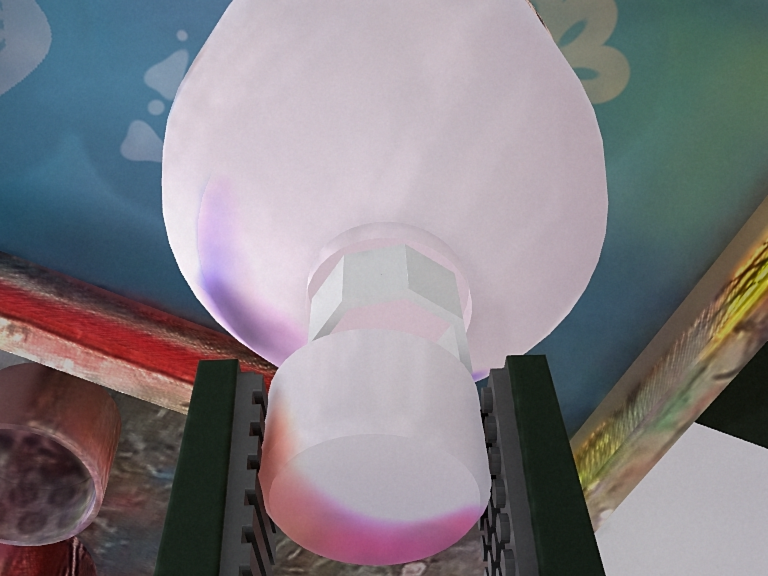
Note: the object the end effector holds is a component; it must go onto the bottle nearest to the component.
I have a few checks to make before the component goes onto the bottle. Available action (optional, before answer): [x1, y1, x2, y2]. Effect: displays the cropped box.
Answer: [220, 220, 530, 530]
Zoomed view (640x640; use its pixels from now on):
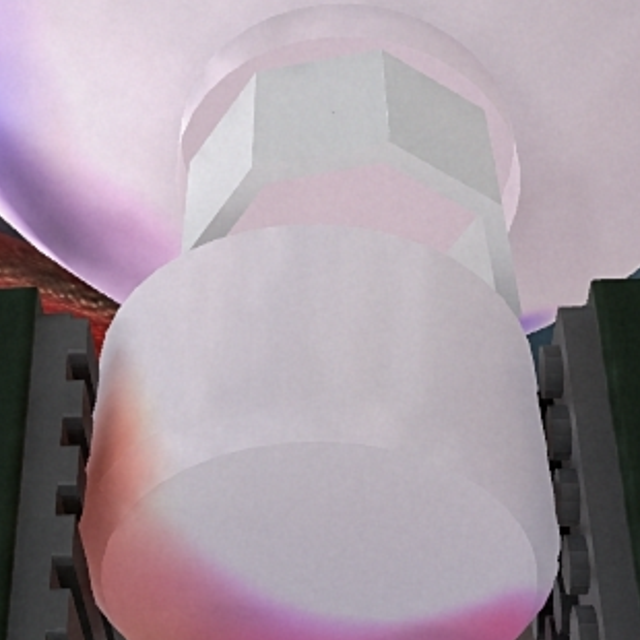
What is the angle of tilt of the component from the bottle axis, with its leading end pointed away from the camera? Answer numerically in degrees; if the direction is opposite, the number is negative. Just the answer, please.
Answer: -6
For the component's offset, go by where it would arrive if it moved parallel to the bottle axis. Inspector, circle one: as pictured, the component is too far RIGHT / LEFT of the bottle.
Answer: Left
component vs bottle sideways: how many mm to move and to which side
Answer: 2.5 mm, right
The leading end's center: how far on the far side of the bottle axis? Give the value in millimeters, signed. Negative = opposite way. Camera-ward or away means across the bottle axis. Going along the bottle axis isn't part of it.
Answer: 3.7
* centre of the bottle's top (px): (353, 288)
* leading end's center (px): (318, 384)
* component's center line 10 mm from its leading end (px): (321, 505)
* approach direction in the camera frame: [-0.02, -0.52, 0.86]
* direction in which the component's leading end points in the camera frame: [-0.03, -0.60, 0.80]
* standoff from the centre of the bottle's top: 5.2 mm
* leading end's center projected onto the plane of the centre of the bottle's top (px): (317, 335)
